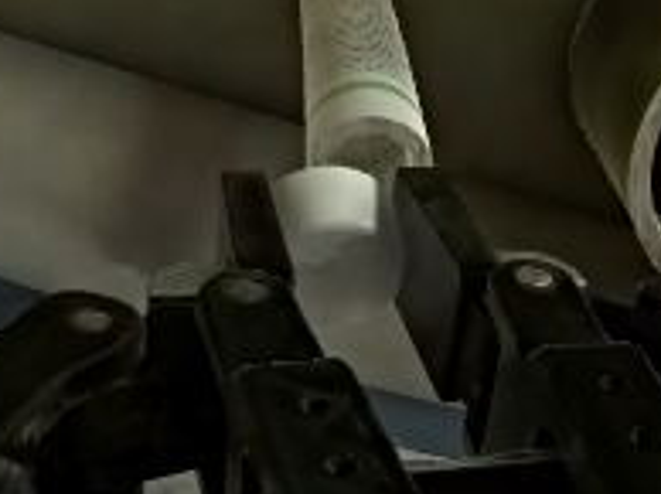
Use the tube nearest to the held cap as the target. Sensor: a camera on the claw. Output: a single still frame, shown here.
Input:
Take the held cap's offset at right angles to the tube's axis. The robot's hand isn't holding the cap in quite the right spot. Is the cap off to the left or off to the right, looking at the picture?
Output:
It's off to the left.

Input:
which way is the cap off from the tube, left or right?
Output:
left

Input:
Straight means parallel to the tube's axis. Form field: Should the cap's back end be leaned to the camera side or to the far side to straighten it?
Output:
The back end should be leaned 10° to the camera side.

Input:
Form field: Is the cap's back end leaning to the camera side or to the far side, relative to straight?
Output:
The back end leans 10° to the far side.

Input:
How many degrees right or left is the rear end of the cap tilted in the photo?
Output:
4° right.

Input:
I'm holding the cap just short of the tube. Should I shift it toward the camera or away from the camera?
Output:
I should shift it away from the camera.

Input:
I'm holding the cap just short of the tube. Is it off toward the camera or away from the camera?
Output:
It's off toward the camera.

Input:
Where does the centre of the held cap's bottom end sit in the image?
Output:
(322, 221)

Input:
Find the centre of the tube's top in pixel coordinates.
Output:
(370, 171)

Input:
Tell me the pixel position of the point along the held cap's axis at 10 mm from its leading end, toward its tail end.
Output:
(330, 262)

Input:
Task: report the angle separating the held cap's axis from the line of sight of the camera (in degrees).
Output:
42

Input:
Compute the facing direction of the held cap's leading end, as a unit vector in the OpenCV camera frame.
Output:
[-0.01, -0.56, 0.83]

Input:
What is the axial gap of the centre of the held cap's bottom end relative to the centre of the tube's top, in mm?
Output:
21.7

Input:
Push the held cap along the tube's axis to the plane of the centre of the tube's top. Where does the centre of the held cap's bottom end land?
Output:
(318, 159)

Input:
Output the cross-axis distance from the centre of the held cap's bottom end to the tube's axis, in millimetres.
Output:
10.0
